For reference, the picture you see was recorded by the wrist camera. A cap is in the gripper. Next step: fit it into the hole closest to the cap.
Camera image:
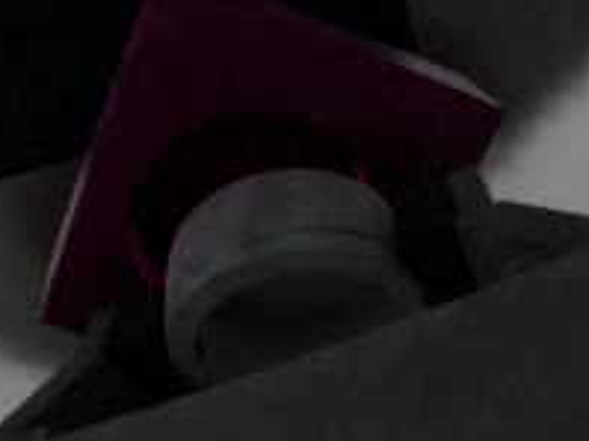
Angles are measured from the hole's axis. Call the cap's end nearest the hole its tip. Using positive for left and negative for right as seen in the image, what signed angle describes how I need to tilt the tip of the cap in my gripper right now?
6°
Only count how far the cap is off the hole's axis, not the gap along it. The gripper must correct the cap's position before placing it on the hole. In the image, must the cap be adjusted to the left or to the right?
To the left
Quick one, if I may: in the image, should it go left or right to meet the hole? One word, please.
left
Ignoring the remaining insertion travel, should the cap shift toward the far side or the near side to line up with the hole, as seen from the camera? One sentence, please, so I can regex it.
It should shift toward the near side.
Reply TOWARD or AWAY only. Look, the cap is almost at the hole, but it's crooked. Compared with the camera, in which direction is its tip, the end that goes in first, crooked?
TOWARD
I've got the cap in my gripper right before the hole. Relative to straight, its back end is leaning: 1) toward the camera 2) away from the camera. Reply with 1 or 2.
2
